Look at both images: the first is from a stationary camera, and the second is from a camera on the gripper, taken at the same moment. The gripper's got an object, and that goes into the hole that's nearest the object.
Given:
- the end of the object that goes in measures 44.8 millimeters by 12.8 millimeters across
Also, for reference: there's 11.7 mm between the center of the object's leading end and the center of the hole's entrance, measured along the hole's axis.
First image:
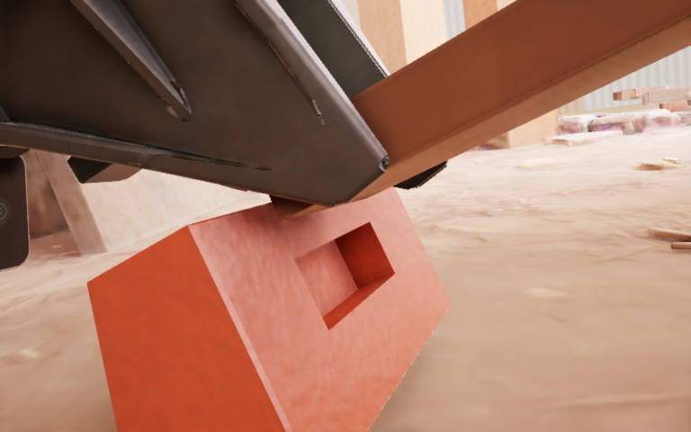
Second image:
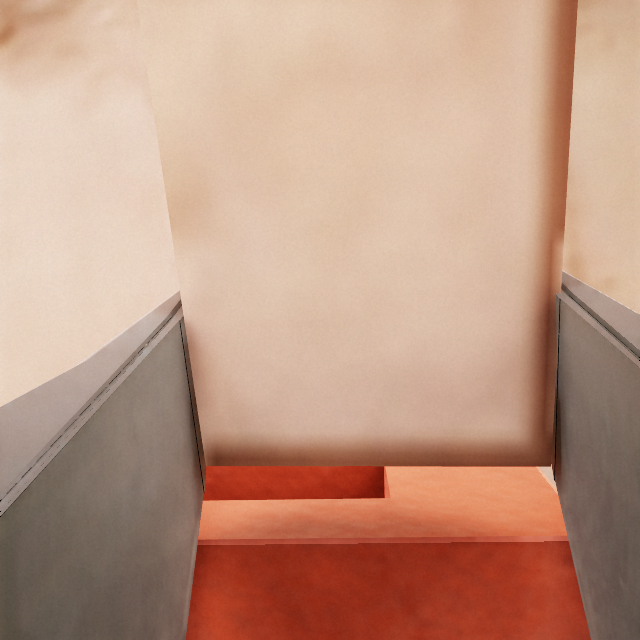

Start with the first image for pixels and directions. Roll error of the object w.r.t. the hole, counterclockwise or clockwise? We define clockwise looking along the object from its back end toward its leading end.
Clockwise
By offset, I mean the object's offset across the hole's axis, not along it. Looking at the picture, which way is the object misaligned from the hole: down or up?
Up
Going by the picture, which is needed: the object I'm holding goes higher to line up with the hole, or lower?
lower
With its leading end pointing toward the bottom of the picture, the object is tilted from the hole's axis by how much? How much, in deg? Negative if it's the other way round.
-1.1
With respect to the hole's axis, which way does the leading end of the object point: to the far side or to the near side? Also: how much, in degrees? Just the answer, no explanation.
Near side, 1.1°
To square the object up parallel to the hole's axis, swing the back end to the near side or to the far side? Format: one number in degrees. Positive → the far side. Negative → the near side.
-1.1
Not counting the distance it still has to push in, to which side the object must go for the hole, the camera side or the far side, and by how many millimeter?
To the far side, 22 mm.
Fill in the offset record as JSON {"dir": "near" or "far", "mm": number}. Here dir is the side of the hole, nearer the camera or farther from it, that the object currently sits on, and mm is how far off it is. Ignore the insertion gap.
{"dir": "near", "mm": 22}
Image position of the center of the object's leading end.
(316, 182)
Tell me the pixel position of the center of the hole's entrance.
(352, 267)
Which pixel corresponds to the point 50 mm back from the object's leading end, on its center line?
(541, 66)
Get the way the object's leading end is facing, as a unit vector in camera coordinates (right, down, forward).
[-0.83, 0.39, 0.39]
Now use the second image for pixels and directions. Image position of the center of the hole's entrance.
(241, 479)
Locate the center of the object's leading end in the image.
(375, 454)
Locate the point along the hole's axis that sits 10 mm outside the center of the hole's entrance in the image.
(238, 422)
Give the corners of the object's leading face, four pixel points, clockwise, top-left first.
(226, 443), (527, 436), (551, 466), (206, 473)
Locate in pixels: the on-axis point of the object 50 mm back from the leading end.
(360, 69)
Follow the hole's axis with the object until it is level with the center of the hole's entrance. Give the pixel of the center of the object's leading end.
(376, 536)
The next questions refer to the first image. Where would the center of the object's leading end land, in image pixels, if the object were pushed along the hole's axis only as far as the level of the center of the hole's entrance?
(275, 204)
